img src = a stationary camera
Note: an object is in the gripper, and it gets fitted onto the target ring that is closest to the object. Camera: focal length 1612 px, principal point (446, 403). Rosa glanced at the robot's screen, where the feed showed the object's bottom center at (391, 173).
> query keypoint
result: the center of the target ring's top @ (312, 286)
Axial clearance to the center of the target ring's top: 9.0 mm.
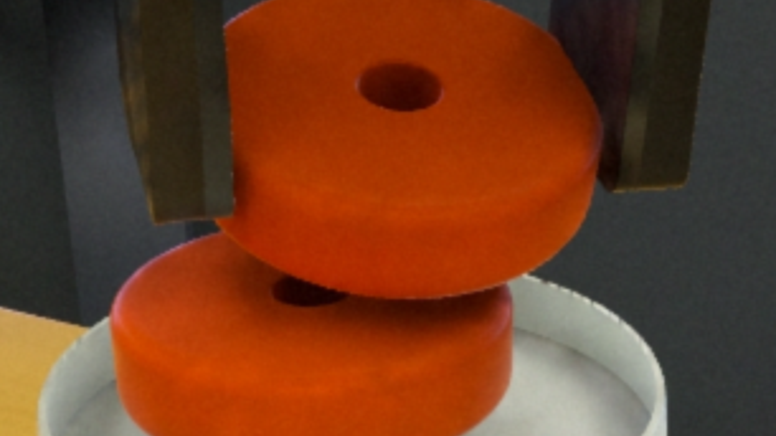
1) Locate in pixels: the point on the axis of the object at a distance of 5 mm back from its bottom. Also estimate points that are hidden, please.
(395, 129)

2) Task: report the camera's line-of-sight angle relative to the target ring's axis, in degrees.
65.9

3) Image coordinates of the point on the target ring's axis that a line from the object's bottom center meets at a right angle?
(308, 196)

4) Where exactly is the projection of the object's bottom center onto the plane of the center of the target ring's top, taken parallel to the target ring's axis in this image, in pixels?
(393, 261)

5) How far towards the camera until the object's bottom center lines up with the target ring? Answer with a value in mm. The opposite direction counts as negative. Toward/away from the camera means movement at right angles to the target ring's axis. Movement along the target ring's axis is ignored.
5.3

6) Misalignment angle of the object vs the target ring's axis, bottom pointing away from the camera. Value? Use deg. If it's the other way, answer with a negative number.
17.3

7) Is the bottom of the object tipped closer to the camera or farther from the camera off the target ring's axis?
farther

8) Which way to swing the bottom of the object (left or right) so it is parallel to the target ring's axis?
right

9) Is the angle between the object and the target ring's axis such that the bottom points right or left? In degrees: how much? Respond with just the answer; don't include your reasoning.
5.1° left
